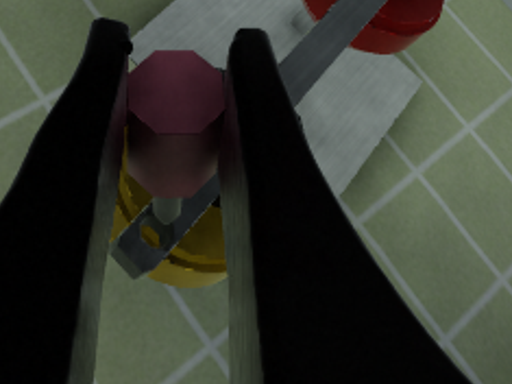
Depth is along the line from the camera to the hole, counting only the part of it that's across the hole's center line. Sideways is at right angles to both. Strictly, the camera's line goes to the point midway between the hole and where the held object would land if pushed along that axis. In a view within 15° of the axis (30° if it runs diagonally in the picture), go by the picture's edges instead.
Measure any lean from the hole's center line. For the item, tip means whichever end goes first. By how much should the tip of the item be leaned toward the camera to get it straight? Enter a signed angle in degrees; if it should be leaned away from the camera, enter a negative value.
14°

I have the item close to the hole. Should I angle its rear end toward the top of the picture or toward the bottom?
Bottom
